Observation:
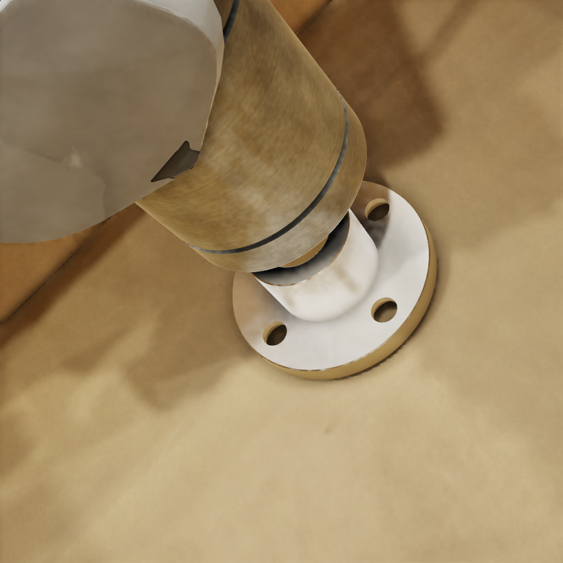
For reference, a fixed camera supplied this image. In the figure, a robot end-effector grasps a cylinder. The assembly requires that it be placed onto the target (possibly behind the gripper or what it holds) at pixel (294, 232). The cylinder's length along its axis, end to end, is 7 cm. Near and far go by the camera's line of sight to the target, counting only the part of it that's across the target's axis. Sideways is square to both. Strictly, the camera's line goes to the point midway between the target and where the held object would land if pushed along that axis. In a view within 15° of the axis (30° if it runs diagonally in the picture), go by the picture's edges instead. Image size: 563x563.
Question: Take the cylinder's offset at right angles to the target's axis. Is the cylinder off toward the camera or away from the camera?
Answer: away from the camera
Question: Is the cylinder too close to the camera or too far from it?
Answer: Too far
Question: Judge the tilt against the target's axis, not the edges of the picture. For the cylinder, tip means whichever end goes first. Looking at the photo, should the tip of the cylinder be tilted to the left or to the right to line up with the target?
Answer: To the left.
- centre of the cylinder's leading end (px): [272, 178]
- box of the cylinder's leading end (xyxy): [185, 91, 367, 273]
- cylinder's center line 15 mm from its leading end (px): [241, 146]
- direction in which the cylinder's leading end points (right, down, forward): [0.48, 0.41, 0.77]
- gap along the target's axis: 3.9 mm
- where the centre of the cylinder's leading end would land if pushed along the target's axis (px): [279, 187]
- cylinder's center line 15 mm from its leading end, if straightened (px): [244, 144]
